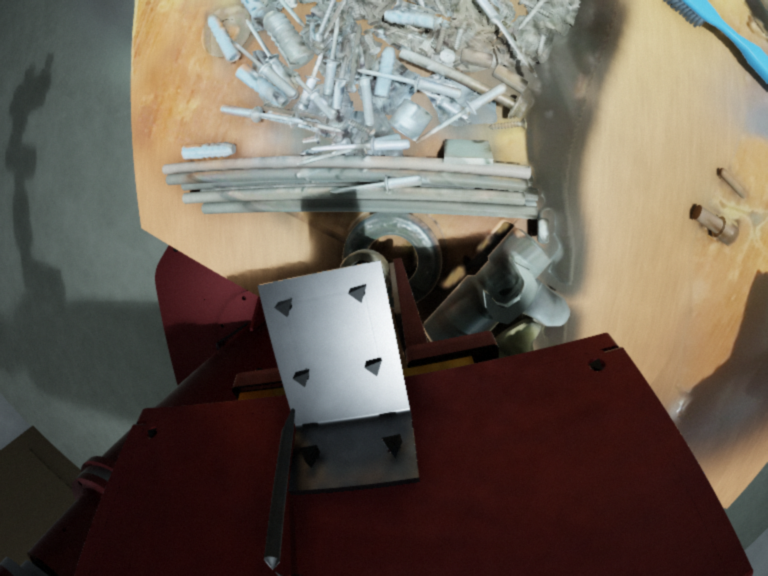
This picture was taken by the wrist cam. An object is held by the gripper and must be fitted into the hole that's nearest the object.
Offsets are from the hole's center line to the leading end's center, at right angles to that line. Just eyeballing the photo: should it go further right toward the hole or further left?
It should go further right.

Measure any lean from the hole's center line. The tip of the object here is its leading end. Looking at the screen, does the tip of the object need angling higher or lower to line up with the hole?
Higher

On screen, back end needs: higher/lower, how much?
Lower, 8°

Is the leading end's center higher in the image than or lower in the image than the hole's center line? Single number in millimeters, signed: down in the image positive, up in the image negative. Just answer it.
1
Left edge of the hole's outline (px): (358, 261)
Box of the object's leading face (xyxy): [341, 248, 391, 299]
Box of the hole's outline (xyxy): [358, 230, 423, 293]
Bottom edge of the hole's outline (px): (390, 294)
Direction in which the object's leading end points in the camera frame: [0.14, -0.14, 0.98]

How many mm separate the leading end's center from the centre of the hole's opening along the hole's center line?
Can't tell exactly from nearly end-on: probably 7 to 27 mm. A look from the side would settle it.
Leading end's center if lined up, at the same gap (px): (385, 273)
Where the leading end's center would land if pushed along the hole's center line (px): (373, 263)
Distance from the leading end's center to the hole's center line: 9 mm
